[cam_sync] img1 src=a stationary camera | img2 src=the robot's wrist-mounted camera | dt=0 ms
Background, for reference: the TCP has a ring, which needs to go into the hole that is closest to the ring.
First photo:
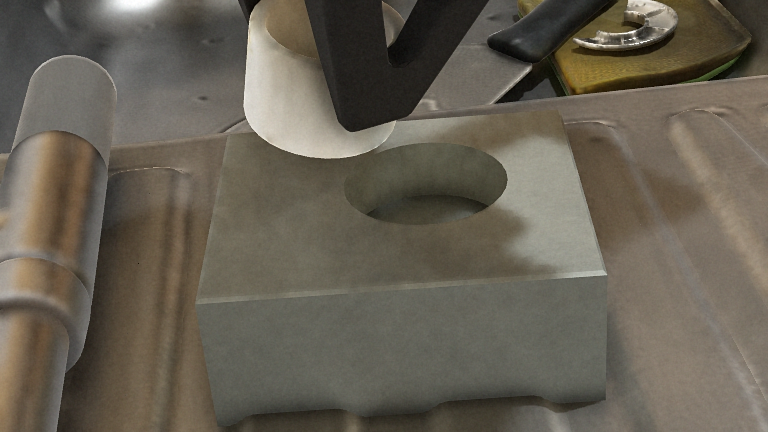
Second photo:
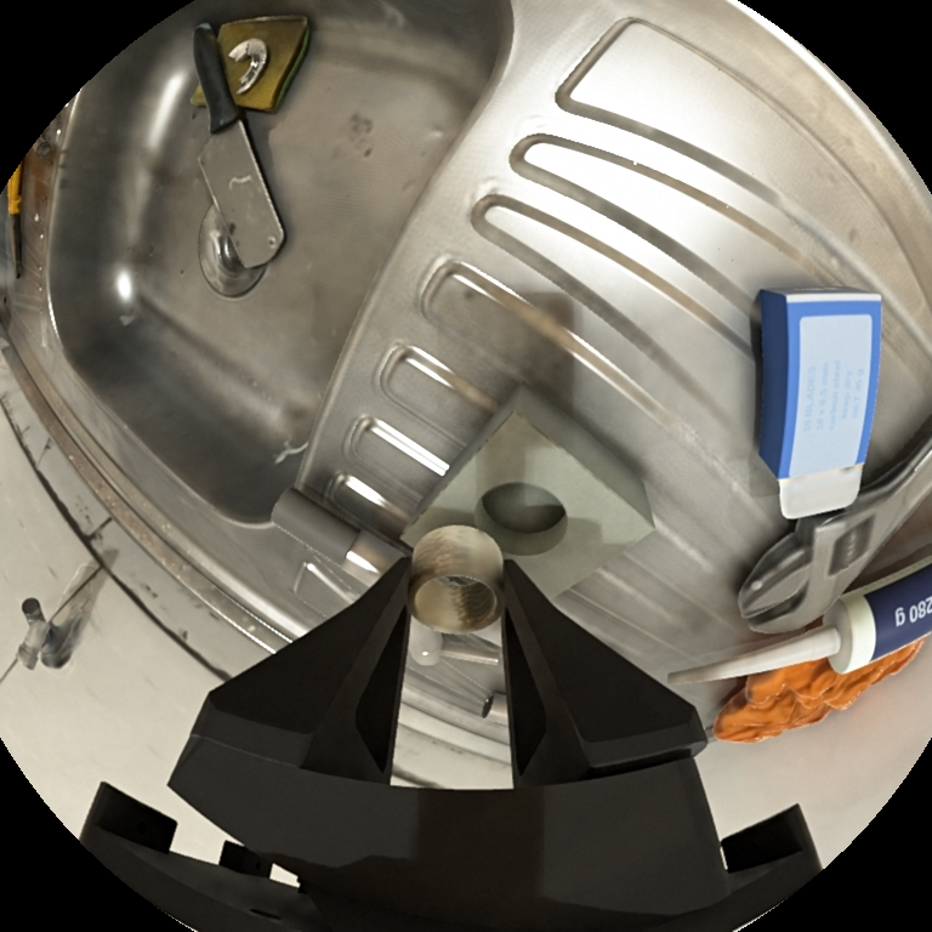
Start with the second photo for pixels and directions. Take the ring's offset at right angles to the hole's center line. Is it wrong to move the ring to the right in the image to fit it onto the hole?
No
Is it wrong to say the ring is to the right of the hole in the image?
Yes
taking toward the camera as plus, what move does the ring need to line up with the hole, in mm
+14 mm
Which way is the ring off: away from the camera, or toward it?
away
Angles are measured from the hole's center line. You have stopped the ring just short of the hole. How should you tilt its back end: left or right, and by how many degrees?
Left, 12°
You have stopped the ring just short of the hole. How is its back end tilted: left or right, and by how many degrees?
Right, 12°
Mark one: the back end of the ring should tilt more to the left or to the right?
left
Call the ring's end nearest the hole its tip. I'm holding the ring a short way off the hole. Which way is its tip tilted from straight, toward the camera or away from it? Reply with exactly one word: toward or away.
away
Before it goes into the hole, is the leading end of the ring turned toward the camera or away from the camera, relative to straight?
away
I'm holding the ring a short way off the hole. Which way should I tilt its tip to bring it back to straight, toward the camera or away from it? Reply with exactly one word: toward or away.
toward
